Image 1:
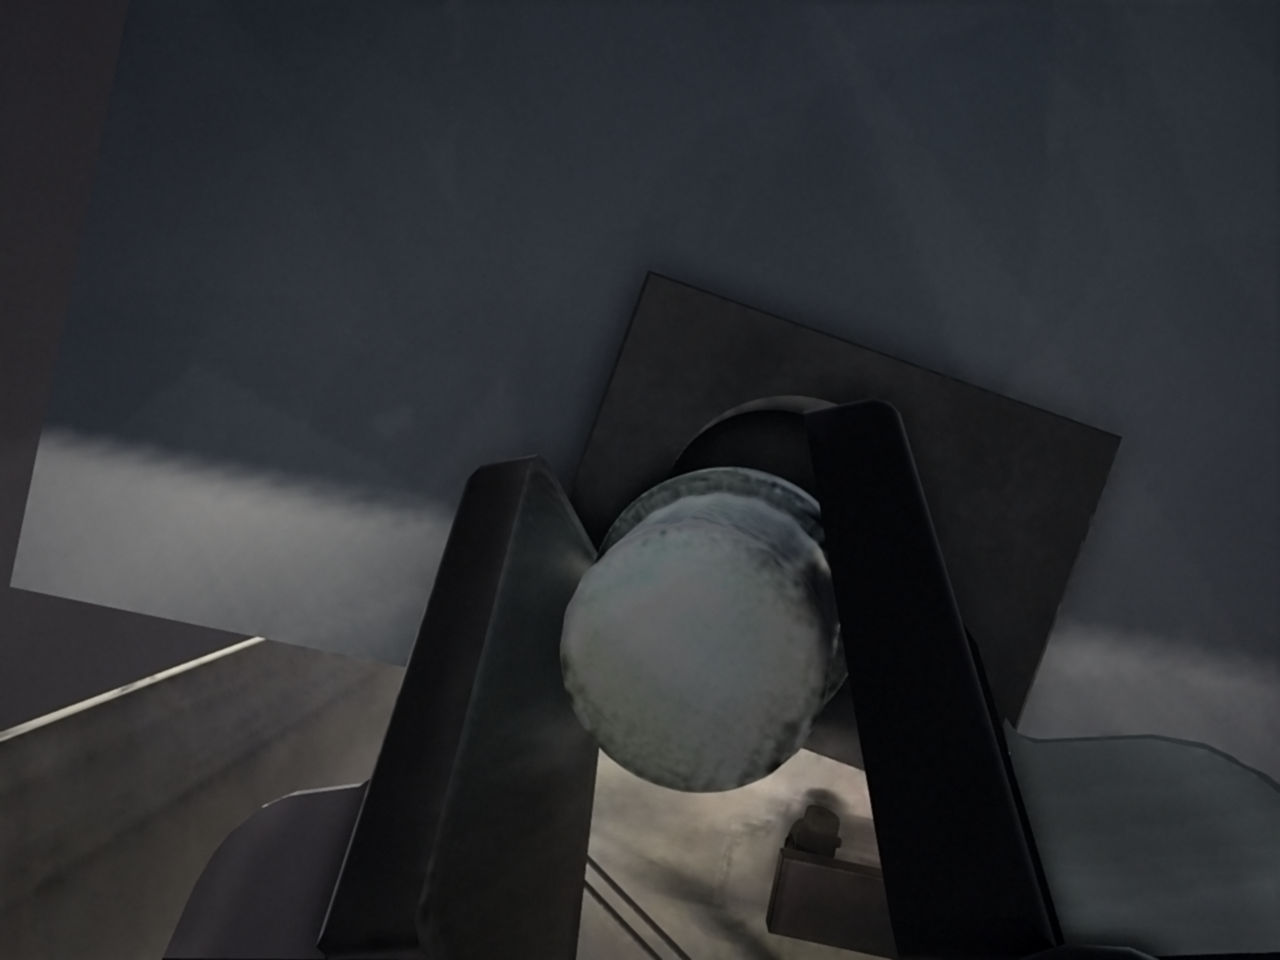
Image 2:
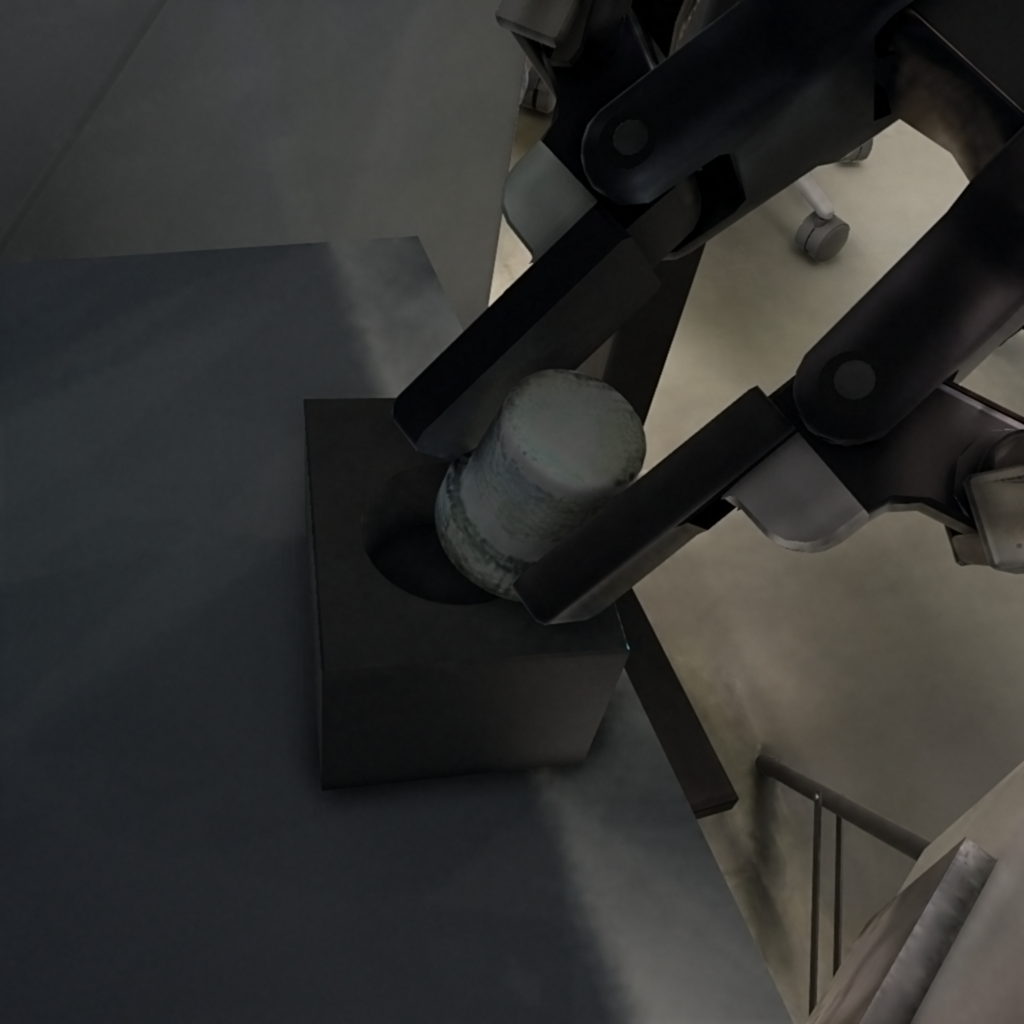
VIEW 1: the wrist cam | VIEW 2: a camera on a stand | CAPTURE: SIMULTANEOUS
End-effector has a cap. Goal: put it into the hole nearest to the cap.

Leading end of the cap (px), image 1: (729, 592)
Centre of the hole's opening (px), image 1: (789, 526)
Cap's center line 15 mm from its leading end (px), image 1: (708, 628)
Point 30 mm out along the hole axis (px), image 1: (859, 547)
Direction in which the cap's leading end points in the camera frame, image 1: [0.23, -0.06, 0.97]
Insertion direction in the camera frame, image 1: [0.03, 0.01, 1.00]
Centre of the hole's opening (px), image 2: (454, 529)
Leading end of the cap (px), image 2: (517, 526)
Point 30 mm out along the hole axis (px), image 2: (478, 379)
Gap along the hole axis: 0.0051 m
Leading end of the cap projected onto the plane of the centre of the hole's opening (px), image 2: (512, 548)
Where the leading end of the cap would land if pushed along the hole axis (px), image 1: (725, 586)
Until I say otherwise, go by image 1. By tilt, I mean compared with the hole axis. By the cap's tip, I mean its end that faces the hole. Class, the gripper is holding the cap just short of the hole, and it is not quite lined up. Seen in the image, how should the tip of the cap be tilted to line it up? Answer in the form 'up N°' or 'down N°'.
down 4°
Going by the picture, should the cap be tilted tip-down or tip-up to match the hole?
tip-down
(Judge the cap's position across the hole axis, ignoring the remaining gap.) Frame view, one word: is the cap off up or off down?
down
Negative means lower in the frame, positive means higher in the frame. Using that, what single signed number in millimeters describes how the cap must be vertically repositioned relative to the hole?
+6.4 mm
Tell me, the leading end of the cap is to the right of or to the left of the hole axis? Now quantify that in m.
0.0068 m left
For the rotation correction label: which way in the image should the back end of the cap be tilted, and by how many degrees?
Right, 12°
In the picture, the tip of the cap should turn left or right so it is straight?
left
